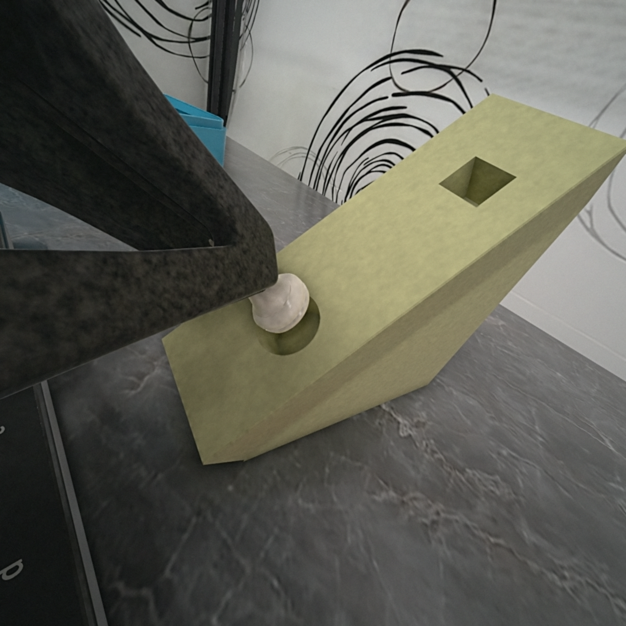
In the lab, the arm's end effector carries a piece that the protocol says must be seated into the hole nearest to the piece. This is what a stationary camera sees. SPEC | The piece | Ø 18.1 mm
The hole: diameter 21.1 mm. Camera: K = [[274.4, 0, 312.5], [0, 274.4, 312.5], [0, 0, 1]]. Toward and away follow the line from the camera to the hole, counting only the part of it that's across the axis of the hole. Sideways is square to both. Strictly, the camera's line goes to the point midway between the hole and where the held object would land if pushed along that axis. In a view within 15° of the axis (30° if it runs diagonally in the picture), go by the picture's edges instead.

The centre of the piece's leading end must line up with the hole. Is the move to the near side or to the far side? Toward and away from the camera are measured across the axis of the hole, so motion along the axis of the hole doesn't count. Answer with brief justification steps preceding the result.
Leading end at [286, 307], hole at [286, 321]
Gap along the axis ≈ 2.5 mm
Pushed straight in, it lands at [289, 310]
Its miss has a component of 6.5 px to the far side
Scale that way ≈ 2.74 px/mm
Offset = 6.5 / 2.74 = 2.4 mm
Answer: Near side
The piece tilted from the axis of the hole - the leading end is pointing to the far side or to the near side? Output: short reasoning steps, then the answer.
Leading end at [286, 307]
10 mm back along its center line: [264, 290]
If it were straight, that would be at [271, 291]
The difference has a component of 7.2 px to the far side
At about 2.87 px/mm, that's 7.2 / 2.87 = 2.5 mm
Its tail end leans asin(2.5 / 10) = 14° that way, so its leading end points to the near side
Answer: Near side
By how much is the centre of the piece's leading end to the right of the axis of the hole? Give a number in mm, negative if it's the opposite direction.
2.8
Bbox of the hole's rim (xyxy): [255, 290, 319, 355]
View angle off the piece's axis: 49°
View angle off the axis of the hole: 32°
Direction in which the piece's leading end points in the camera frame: [0.54, 0.44, 0.72]
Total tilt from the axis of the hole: 16°
